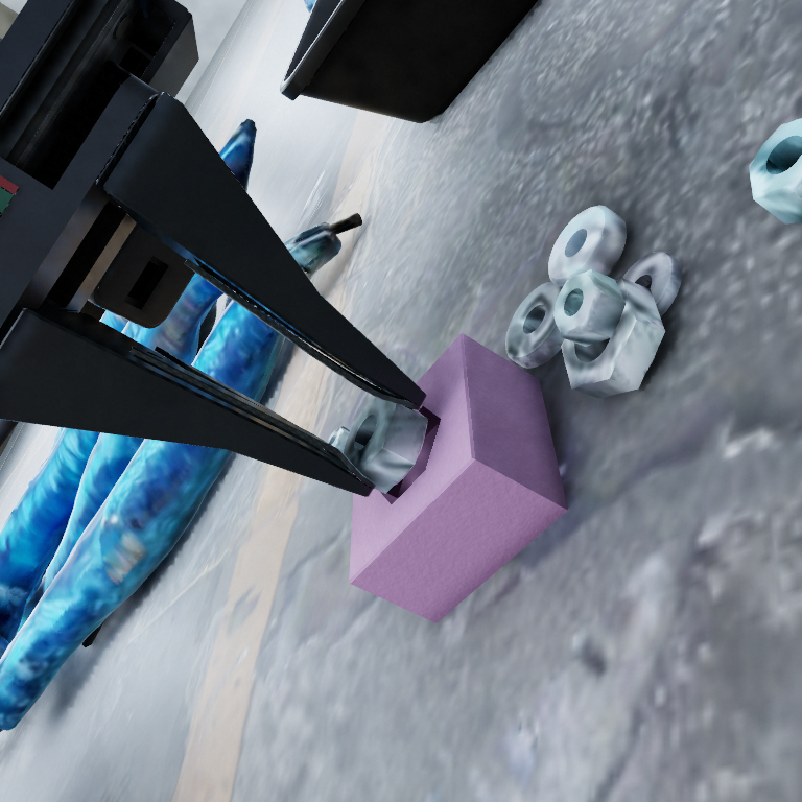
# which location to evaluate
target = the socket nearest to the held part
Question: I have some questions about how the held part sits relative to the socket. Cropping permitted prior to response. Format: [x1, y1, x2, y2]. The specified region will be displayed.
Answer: [290, 390, 450, 550]
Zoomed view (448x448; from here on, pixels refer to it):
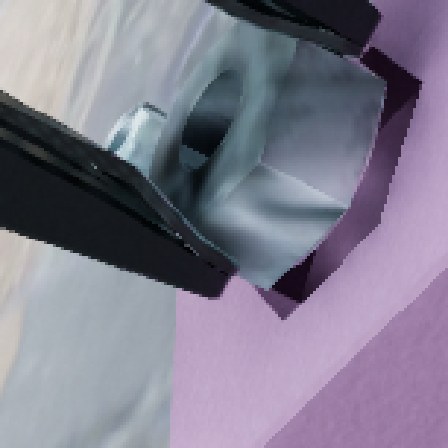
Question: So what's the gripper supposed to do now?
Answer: It's lined up and straight, so push it straight in.
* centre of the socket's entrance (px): (328, 180)
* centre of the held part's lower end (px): (313, 171)
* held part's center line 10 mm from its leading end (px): (210, 119)
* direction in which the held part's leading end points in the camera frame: [0.81, 0.44, 0.38]
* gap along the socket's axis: 1.6 mm
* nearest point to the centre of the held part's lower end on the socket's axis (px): (312, 171)
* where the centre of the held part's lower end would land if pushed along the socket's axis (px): (330, 180)
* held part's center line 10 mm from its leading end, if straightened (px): (210, 116)
